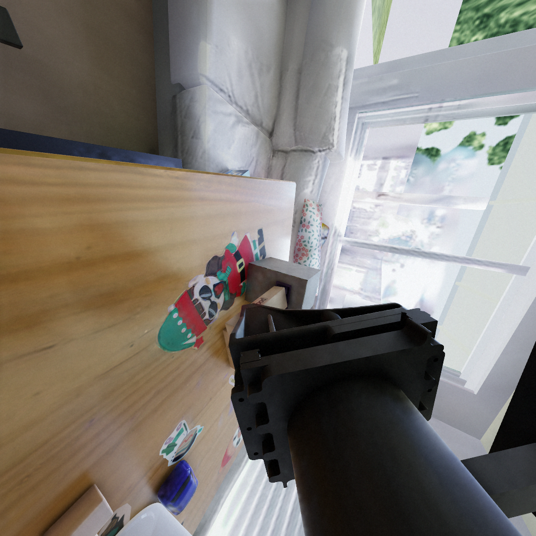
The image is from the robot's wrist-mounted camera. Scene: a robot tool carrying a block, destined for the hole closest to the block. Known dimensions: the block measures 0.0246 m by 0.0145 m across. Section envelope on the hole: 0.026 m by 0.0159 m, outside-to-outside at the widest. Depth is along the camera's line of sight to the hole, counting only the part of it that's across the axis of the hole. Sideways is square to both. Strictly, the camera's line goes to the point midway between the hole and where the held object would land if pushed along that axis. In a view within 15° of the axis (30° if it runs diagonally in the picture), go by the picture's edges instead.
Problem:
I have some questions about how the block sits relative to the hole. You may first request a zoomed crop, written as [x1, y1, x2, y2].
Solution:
[230, 240, 330, 340]
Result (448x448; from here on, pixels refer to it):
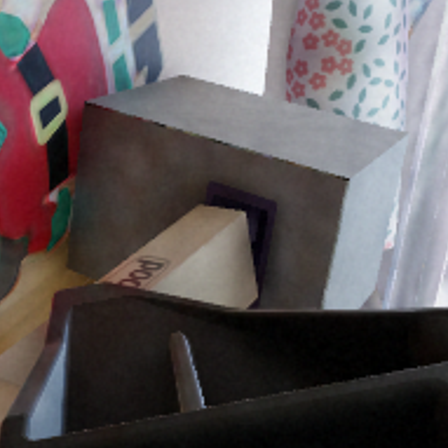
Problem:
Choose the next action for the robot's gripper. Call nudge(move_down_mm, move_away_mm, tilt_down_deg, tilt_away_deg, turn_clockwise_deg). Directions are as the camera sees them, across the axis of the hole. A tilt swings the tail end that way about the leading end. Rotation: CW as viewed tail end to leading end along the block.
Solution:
nudge(0.1, 2.0, -4, -12, 13)
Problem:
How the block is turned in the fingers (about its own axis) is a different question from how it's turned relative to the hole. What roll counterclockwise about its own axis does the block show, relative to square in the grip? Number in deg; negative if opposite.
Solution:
+1.2
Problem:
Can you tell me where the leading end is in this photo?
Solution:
(229, 250)
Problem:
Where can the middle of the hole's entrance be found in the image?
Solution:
(232, 248)
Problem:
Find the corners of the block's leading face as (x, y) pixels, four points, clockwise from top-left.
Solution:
(198, 203), (247, 210), (259, 297), (212, 287)
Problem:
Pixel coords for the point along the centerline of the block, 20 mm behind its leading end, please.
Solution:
(184, 289)
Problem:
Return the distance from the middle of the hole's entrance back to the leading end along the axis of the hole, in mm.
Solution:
5.3 mm
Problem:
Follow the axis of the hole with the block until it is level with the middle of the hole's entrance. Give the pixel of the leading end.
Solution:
(238, 243)
